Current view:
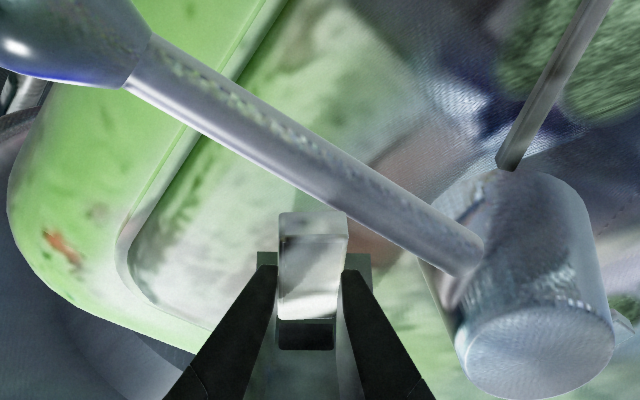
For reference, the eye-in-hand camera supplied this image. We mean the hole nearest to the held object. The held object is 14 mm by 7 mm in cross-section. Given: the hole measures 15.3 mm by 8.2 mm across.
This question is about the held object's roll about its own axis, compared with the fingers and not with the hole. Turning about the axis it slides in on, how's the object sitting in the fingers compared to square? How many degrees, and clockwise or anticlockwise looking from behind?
6 degrees anticlockwise
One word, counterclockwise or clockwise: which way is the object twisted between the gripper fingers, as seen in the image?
counterclockwise
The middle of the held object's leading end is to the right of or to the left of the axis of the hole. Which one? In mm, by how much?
left, 0.4 mm
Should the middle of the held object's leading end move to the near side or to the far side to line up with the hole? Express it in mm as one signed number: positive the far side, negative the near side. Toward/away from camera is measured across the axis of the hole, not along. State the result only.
6.1
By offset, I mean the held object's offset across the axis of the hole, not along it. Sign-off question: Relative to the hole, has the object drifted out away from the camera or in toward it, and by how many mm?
In toward the camera, 6.1 mm
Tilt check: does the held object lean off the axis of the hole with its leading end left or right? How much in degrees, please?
0°
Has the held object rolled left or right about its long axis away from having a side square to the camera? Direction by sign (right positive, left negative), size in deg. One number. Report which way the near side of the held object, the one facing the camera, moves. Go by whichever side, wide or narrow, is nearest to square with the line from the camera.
7
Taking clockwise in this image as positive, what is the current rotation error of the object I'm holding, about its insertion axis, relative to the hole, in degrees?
-3°
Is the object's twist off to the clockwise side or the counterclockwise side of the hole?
counterclockwise
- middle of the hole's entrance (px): [306, 336]
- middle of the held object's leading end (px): [306, 308]
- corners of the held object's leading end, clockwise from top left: [277, 296], [334, 294], [337, 319], [277, 321]
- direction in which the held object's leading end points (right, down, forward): [-0.06, 0.63, 0.77]
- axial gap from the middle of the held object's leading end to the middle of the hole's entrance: 25.3 mm
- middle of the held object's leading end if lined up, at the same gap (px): [309, 286]
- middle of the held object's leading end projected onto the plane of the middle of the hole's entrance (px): [303, 356]
